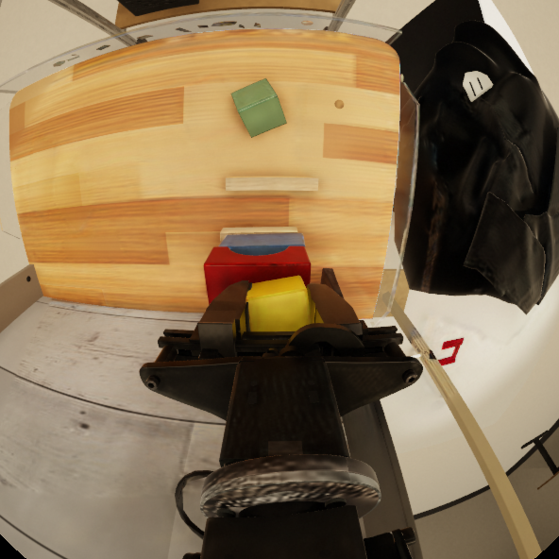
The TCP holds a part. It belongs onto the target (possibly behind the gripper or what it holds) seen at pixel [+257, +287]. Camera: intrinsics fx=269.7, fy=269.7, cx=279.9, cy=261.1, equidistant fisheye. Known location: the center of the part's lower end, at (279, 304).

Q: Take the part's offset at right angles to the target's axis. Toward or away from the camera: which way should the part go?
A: Toward the camera
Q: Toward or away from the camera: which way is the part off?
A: Away from the camera
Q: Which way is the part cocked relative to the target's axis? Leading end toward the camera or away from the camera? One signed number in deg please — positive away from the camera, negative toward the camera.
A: 14.9
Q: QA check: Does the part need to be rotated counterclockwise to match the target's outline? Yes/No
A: No
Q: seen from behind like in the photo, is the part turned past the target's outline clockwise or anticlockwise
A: anticlockwise
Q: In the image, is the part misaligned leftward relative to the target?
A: No
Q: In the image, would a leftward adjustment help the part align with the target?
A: Yes
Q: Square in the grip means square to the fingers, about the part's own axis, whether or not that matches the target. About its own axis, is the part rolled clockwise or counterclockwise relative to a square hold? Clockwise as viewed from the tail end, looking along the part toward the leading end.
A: counterclockwise
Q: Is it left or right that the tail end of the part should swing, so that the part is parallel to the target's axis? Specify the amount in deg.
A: right, 1.1°
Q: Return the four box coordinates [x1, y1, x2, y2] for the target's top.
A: [202, 262, 311, 309]
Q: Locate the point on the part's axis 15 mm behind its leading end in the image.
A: (279, 312)
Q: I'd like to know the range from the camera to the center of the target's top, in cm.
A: 15.5 cm
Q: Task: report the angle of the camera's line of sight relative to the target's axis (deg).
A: 28.2°
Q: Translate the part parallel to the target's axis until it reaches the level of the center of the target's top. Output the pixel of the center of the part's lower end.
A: (279, 297)
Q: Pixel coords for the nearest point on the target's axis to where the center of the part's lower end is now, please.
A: (256, 293)
